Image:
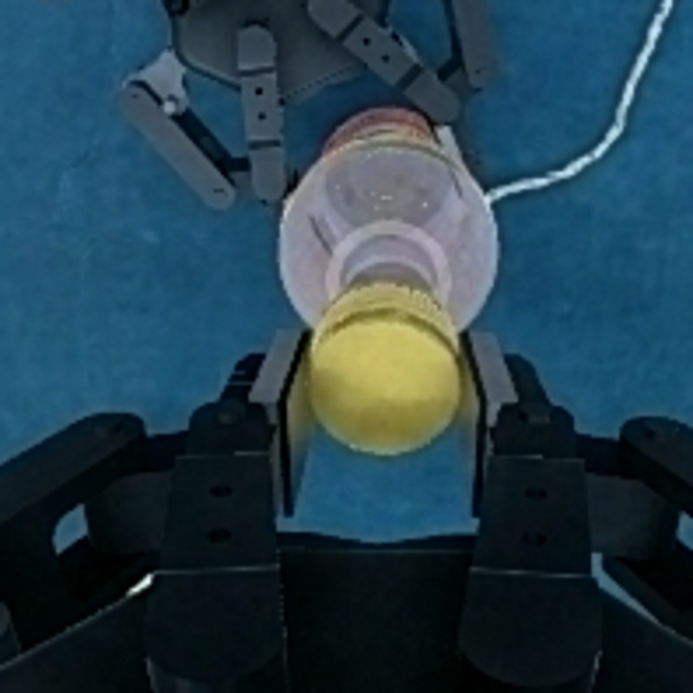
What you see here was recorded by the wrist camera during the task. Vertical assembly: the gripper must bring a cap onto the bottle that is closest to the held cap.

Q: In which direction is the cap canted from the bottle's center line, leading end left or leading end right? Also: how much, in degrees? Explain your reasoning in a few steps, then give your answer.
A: Leading end at (385, 348)
20 mm back along its center line: (384, 387)
If it were straight, that would be at (384, 387)
The difference has a component of 0.7 px right
At about 5.34 px/mm, that's 0.7 / 5.34 = 0.1 mm
Its tail end leans asin(0.1 / 20) = 0° that way
Answer: 0°
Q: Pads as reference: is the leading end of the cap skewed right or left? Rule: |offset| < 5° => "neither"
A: neither
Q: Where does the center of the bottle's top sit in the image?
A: (388, 306)
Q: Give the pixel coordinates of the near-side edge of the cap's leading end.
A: (387, 278)
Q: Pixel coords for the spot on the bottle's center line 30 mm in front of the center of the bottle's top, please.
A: (387, 353)
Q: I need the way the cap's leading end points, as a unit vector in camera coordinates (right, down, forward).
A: [0.01, -0.30, 0.95]
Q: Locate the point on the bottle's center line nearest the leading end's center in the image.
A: (387, 338)
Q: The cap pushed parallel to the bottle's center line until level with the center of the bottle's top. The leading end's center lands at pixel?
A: (386, 315)
